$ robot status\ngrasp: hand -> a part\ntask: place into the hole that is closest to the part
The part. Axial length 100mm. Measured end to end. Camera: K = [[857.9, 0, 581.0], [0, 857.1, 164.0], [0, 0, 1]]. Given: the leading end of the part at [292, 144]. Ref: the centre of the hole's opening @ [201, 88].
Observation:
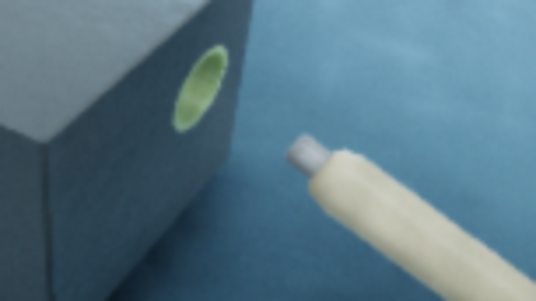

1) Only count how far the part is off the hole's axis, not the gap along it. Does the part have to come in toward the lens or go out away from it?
out
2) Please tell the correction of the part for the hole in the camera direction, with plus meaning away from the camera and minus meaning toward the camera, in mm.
+3 mm
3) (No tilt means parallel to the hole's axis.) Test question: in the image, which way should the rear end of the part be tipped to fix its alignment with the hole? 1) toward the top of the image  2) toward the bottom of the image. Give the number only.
1
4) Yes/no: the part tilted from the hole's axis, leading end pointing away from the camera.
No
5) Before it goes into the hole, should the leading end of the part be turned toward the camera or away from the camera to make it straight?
away
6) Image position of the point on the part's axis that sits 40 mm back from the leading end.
[460, 268]
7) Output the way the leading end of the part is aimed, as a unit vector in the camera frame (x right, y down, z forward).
[-0.77, -0.61, -0.20]
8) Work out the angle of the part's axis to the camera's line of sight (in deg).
86°
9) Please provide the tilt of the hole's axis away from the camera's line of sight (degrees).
71°
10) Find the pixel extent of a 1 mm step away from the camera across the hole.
1.8
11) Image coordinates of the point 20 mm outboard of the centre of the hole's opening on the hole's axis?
[298, 133]
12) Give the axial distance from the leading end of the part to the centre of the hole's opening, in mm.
21 mm
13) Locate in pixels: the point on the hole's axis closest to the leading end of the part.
[301, 134]
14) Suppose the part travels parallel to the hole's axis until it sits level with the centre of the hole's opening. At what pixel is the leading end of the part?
[190, 97]
